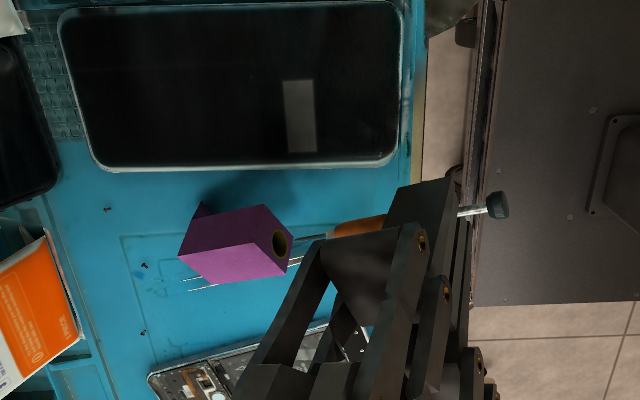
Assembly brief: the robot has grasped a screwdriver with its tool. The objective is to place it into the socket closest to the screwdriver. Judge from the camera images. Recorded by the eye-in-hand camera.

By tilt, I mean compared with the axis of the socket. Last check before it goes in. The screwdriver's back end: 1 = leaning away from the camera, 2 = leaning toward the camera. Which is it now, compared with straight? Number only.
2
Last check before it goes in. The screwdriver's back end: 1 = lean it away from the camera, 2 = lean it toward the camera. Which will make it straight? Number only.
1
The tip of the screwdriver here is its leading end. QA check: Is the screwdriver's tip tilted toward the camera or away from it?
The tip is tilted 6° away from the camera.
